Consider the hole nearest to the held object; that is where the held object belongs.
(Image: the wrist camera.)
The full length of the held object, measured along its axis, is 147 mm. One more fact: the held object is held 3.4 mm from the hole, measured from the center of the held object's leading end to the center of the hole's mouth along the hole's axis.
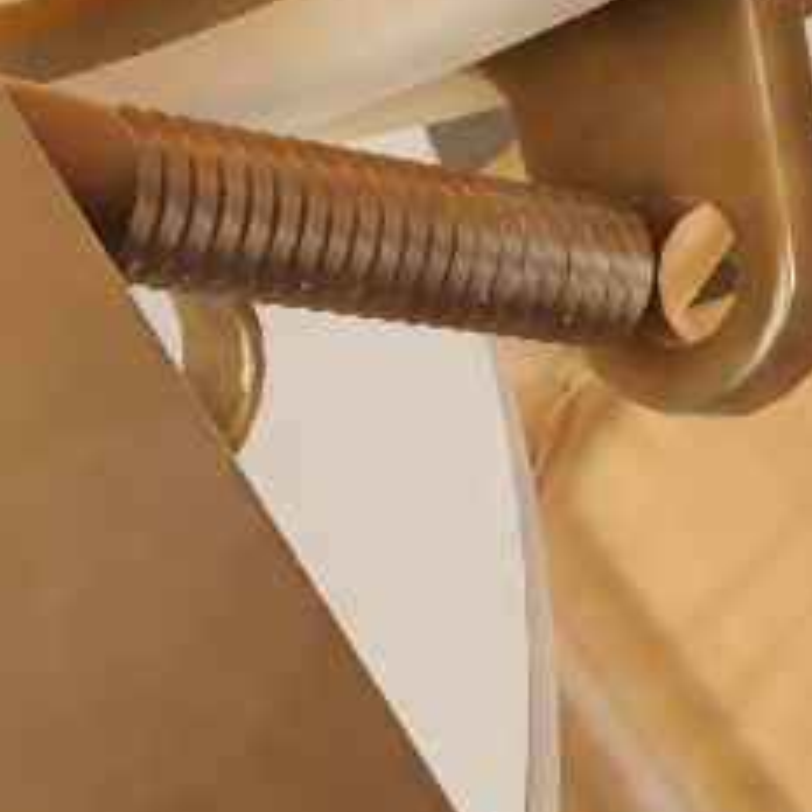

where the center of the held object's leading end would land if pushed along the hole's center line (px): (658, 281)
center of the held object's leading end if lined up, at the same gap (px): (617, 261)
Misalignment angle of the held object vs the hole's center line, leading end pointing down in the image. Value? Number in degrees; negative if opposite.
1
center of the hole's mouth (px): (666, 269)
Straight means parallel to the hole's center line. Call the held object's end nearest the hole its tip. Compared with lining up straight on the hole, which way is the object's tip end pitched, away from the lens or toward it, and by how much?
Toward the lens, 7°
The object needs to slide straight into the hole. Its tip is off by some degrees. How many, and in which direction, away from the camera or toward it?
7 degrees, toward the camera.
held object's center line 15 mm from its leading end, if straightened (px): (360, 237)
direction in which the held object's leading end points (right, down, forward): [0.81, 0.18, 0.55]
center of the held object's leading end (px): (609, 274)
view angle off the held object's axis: 44 deg
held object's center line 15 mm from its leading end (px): (329, 228)
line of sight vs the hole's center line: 36 deg
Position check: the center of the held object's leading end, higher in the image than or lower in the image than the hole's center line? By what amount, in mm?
0.6 mm lower
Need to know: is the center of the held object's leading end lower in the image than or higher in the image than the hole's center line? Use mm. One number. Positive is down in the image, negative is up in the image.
0.6
